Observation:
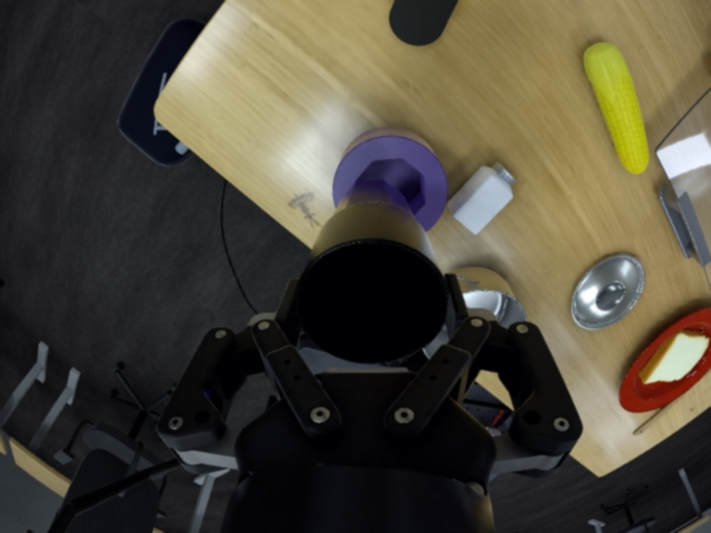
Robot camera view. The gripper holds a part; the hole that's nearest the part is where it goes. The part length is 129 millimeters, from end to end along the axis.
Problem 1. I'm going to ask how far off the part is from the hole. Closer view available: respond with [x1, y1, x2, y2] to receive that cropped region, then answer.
[260, 100, 500, 340]
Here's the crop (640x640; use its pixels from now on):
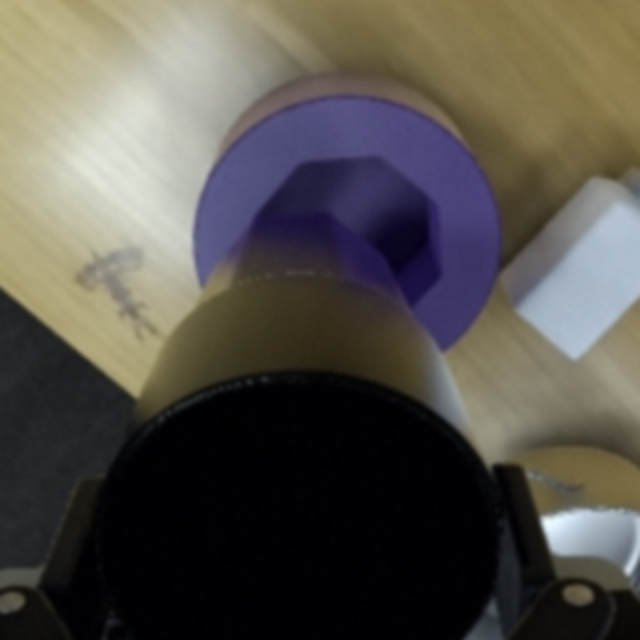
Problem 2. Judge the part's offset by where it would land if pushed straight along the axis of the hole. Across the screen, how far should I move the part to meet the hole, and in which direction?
15.1 mm to the right
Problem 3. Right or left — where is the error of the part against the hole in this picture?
Left
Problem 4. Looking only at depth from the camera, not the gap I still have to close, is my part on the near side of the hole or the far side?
It's on the far side.
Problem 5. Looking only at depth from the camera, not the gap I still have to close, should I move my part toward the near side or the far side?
Toward the near side.
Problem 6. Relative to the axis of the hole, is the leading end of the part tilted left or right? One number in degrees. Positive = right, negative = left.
-1
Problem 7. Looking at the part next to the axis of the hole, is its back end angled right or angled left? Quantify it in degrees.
1 deg right
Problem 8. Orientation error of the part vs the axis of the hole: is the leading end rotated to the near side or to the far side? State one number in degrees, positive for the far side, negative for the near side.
1
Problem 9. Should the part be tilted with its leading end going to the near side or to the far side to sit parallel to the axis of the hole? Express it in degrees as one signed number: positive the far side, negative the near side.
-1
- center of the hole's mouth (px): (347, 248)
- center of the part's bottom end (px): (300, 294)
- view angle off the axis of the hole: 20 deg
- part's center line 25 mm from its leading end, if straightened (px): (299, 329)
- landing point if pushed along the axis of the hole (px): (301, 257)
